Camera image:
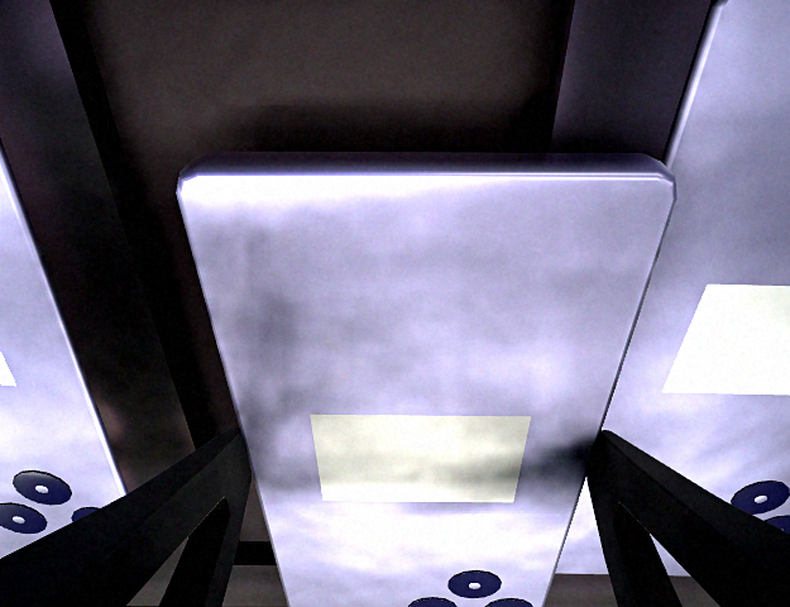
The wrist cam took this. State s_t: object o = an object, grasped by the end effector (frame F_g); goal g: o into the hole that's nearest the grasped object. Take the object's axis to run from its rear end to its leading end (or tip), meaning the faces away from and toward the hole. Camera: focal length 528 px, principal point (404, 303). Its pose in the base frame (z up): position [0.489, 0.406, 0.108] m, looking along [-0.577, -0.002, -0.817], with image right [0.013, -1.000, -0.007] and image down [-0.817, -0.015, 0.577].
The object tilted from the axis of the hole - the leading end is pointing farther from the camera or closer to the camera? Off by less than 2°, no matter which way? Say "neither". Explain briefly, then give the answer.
Leading end at (417, 470)
10 mm back along its center line: (418, 506)
If it were straight, that would be at (418, 506)
The difference has a component of 0.3 px farther from the camera
At about 2.61 px/mm, that's 0.3 / 2.61 = 0.1 mm
Its rear end leans asin(0.1 / 10) = 1° that way, so its leading end points closer to the camera
Final answer: neither
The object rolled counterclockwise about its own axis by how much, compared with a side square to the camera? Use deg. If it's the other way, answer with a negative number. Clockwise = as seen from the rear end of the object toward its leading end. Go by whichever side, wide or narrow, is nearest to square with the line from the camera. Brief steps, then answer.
Across its leading end, its midline runs from (264, 468) to (571, 471)
Square to the camera, that would run from (265, 470) to (572, 469)
So it's rolled about 1° clockwise
Final answer: -1
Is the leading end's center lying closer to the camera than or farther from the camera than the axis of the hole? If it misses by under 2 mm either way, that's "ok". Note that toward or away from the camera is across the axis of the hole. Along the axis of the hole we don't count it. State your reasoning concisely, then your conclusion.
Leading end at (417, 470), hole at (340, 375)
Gap along the axis ≈ 5.2 mm
Pushed straight in, it lands at (417, 452)
Its miss has a component of 73.0 px farther from the camera
Scale that way ≈ 2.91 px/mm
Offset = 73.0 / 2.91 = 25.1 mm
Final answer: Farther
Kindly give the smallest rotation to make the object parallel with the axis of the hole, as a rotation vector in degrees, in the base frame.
[0, 1, 0]
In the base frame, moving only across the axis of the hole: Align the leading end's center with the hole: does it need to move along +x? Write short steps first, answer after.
Move right ≈ -19.3 mm, along [-0.05, -1.00, 0.00]
Move farther from the camera ≈ -25.1 mm, along [-1.00, 0.05, 0.00]
x: -19.3 × -0.05 + -25.1 × -1.0 = 26.1 mm
Final answer: Yes
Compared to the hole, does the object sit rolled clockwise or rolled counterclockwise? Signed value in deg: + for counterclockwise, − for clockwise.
+1
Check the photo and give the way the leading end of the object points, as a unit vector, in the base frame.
[0.01, 0.00, -1.00]
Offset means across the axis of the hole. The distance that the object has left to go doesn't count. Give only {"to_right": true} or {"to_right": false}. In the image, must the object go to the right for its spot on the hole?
{"to_right": false}
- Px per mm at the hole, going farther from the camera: 3.3
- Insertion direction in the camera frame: [0.01, -0.58, 0.82]
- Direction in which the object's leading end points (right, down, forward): [0.01, -0.59, 0.81]
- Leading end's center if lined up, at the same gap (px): (337, 392)
